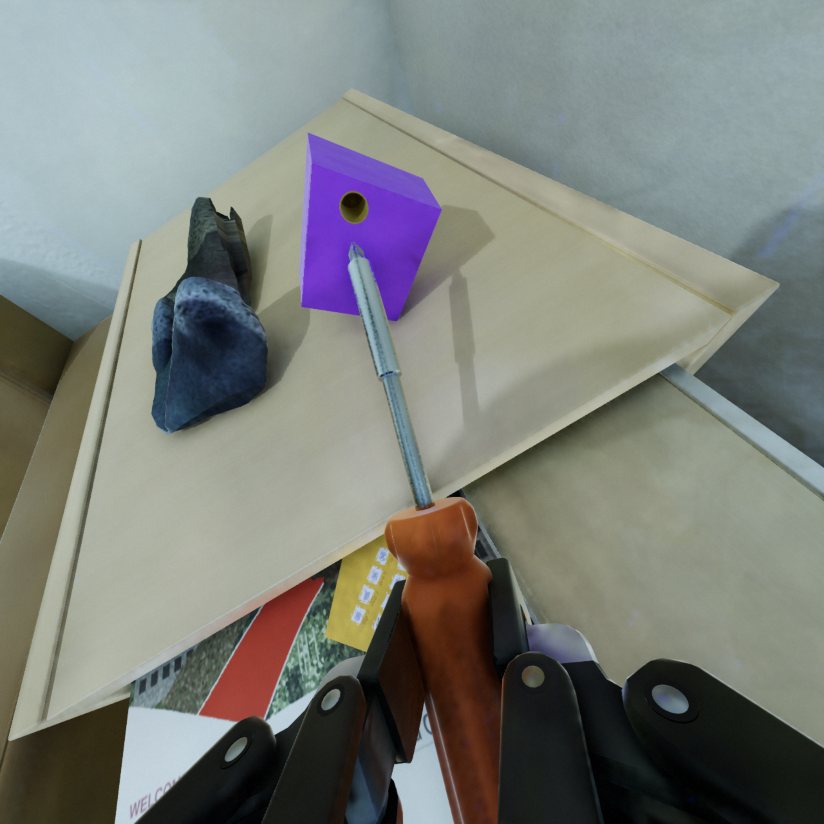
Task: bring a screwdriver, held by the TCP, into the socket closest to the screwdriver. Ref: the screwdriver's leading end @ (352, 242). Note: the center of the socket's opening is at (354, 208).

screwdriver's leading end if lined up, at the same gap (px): (360, 230)

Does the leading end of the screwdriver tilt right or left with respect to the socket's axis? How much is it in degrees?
left, 1°
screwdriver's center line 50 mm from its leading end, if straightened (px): (373, 329)
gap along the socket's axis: 18.3 mm

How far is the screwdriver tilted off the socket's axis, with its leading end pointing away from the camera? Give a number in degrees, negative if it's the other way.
-19

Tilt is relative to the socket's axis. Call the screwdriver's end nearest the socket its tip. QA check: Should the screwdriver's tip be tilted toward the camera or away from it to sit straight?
The tip should be tilted 19° away from the camera.
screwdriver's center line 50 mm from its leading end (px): (384, 357)

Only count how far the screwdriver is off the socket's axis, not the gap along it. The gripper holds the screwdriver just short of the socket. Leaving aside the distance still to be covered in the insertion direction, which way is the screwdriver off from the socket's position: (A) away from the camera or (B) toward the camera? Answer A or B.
A

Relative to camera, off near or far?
Far
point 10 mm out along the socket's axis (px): (357, 219)

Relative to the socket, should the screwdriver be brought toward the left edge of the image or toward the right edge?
It should be brought toward the right edge.

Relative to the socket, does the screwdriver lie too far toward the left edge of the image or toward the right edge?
It lies too far toward the left edge.
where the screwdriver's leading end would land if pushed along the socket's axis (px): (347, 219)
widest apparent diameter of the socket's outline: 30 px
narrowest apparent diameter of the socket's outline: 26 px
